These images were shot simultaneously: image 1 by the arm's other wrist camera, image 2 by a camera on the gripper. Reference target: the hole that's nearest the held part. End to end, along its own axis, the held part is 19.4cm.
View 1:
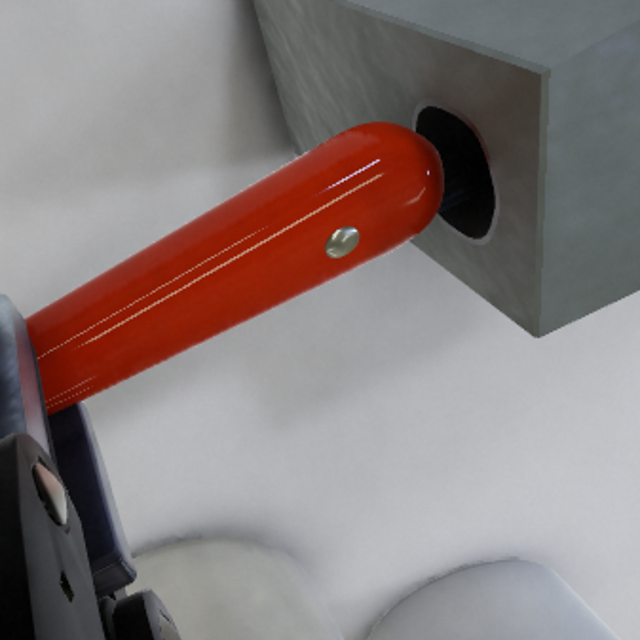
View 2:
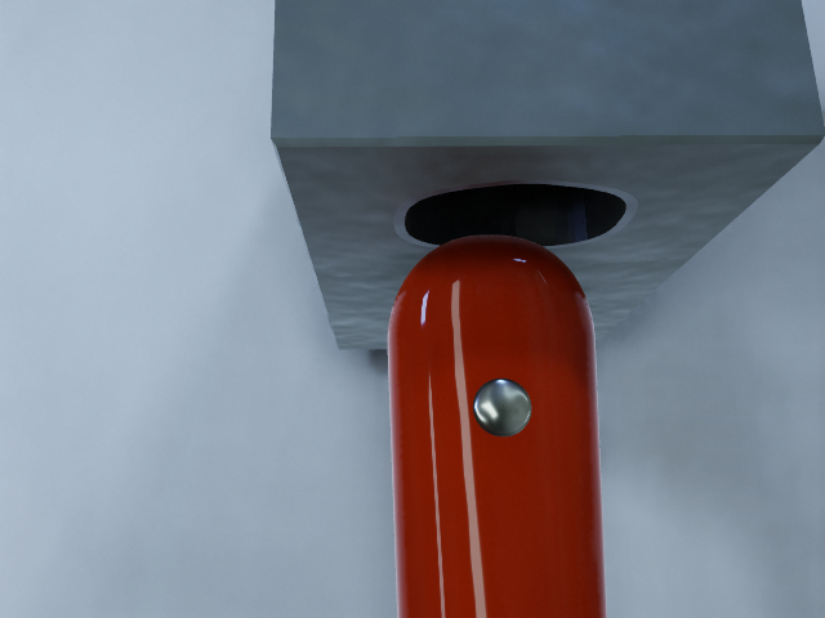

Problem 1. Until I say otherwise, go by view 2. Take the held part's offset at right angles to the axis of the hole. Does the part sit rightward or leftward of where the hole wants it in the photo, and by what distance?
Leftward, 3 mm
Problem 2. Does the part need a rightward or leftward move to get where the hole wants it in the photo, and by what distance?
Rightward, 3 mm
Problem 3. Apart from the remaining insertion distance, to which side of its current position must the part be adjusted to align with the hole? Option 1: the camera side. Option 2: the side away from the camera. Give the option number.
1
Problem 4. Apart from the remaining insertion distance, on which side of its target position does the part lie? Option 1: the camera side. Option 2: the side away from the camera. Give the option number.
2
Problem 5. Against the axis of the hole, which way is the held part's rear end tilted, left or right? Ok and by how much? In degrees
Left, 0.6°
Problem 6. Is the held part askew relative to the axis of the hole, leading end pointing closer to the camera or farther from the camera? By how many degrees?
Closer, 0.8°
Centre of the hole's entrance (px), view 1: (452, 175)
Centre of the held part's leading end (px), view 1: (432, 159)
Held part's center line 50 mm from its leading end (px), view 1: (104, 329)
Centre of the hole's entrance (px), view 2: (513, 219)
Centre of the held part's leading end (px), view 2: (485, 240)
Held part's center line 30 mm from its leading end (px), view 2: (498, 580)
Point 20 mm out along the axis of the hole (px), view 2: (526, 442)
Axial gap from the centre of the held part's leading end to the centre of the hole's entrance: 1 mm
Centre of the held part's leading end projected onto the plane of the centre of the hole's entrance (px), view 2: (485, 229)
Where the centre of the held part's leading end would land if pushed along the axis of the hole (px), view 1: (440, 154)
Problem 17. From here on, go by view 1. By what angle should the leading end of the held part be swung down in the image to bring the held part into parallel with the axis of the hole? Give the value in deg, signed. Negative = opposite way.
-1.0
